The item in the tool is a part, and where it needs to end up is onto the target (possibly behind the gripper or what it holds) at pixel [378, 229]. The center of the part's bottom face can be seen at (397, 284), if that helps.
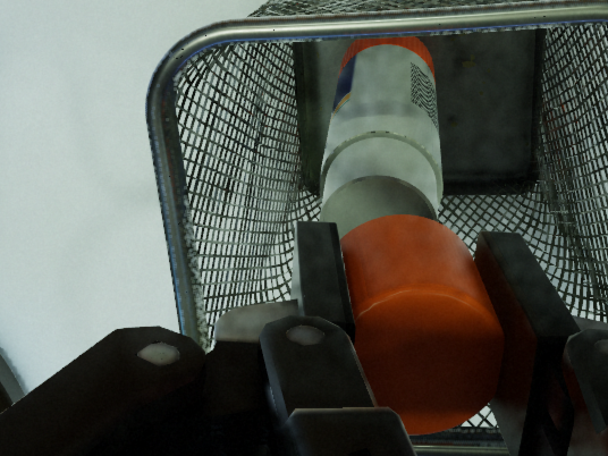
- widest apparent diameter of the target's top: 120 px
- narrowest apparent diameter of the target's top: 103 px
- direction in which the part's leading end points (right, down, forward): [0.03, -0.39, 0.92]
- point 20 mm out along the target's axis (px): (375, 280)
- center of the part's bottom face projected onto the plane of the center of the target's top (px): (398, 216)
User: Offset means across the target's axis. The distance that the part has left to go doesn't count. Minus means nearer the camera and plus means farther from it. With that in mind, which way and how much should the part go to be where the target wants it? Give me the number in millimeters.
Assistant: +3.1 mm
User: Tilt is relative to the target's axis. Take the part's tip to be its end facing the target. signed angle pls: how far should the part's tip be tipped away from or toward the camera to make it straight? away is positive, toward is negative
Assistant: -2°
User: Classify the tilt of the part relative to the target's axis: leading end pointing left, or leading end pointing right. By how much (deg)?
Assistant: left, 8 deg
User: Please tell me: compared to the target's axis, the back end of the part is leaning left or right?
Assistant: right
